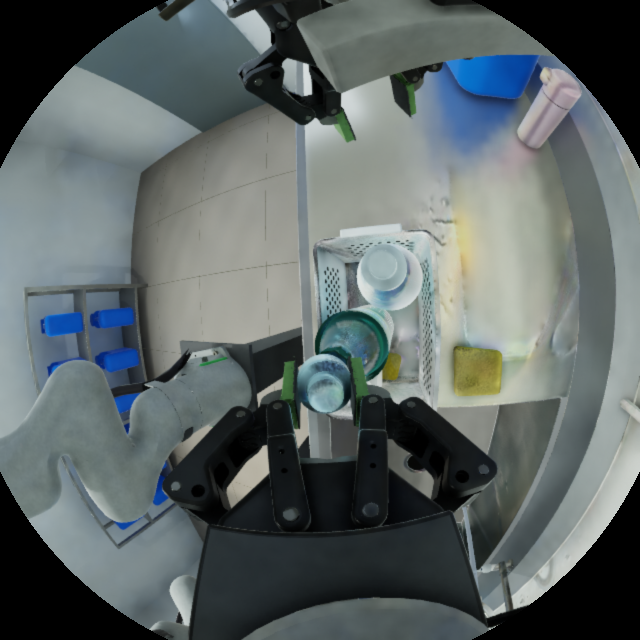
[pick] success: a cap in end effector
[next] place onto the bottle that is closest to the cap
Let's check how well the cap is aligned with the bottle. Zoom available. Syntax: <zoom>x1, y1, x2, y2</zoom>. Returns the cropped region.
<zoom>270, 330, 400, 460</zoom>
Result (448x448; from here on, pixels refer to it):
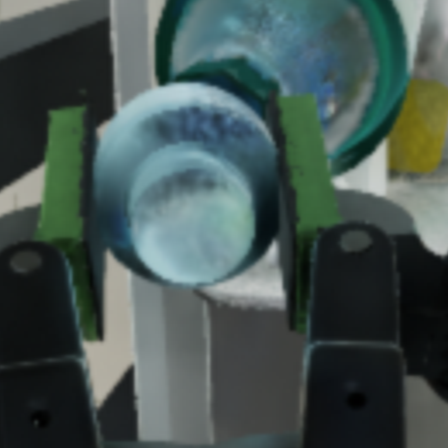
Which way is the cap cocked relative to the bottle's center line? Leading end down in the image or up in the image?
down
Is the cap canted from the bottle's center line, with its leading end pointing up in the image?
no
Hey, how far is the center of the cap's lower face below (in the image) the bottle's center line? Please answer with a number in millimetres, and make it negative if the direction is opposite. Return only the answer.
-0.7
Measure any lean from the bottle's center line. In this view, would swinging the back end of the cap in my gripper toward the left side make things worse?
No
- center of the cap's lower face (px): (185, 170)
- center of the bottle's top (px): (211, 130)
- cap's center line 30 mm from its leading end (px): (191, 218)
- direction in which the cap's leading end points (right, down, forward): [-0.01, -0.01, 1.00]
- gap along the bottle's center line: 28.8 mm
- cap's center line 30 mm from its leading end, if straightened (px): (127, 230)
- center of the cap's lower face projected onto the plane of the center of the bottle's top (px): (225, 129)
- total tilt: 20°
